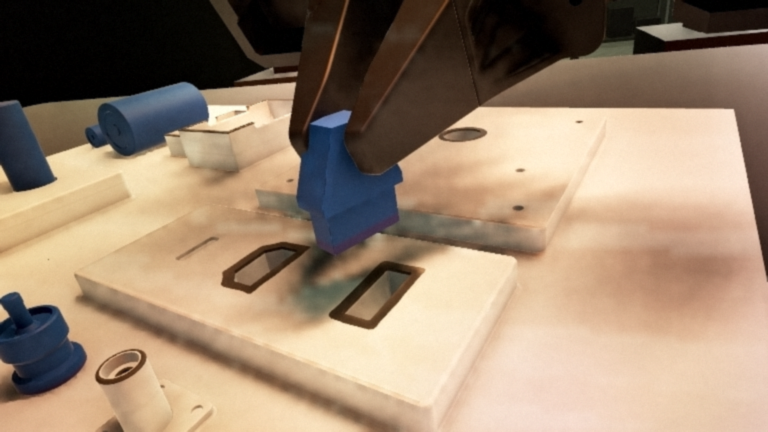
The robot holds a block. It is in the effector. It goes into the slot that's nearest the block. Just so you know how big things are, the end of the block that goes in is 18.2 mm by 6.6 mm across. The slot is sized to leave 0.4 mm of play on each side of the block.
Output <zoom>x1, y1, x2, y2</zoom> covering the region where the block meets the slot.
<zoom>230, 100, 540, 410</zoom>
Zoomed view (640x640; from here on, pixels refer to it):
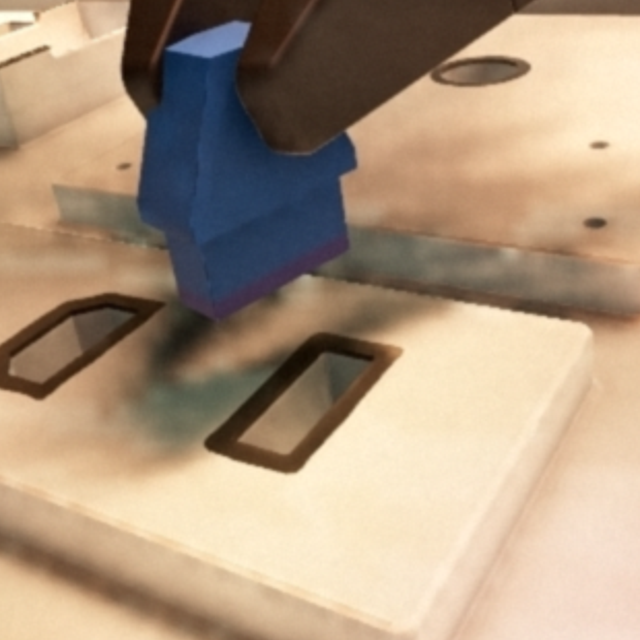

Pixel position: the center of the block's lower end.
(267, 275)

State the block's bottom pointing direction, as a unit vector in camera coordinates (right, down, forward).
[0.14, 0.89, 0.44]

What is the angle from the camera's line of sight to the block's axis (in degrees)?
62

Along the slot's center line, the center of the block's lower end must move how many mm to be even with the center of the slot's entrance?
14.7 mm

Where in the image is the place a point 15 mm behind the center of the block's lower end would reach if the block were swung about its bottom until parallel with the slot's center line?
(245, 143)

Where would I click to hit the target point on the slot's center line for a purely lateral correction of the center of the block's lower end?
(288, 280)

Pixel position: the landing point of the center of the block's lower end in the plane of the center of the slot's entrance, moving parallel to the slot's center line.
(287, 388)

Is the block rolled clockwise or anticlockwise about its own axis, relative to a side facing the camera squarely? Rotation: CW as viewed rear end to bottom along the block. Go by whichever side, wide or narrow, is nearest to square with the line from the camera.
anticlockwise

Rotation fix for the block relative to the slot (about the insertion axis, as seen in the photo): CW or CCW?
CCW

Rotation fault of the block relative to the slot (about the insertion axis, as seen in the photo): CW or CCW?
CW

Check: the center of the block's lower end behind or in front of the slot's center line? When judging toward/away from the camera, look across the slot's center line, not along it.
behind

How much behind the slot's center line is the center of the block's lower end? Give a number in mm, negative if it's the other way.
2.0

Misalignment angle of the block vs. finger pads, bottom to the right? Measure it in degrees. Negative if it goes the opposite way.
0

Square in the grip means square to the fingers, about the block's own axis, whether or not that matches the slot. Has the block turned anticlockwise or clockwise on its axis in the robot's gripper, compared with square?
clockwise

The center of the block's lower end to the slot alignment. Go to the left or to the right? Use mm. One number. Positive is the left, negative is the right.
-2.1
